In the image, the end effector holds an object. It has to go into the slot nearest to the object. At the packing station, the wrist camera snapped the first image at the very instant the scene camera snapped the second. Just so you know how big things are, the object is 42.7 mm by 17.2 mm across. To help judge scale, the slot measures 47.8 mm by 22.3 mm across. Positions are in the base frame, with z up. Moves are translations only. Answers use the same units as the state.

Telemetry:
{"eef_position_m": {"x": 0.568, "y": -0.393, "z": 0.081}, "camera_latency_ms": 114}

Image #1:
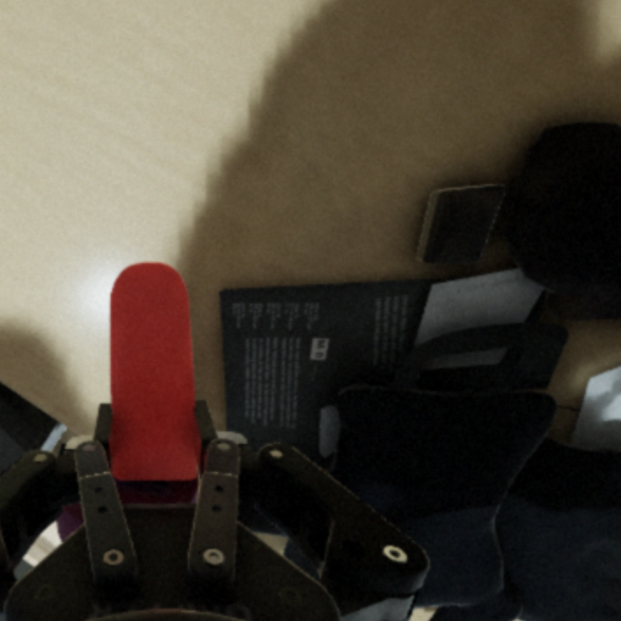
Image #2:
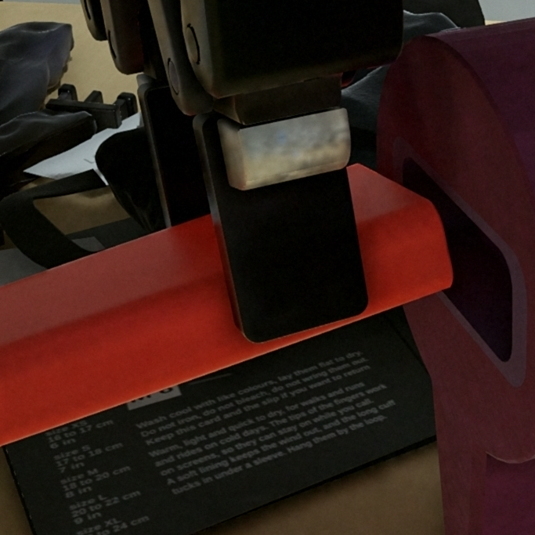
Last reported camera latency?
114 ms

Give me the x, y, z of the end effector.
{"x": 0.568, "y": -0.393, "z": 0.081}
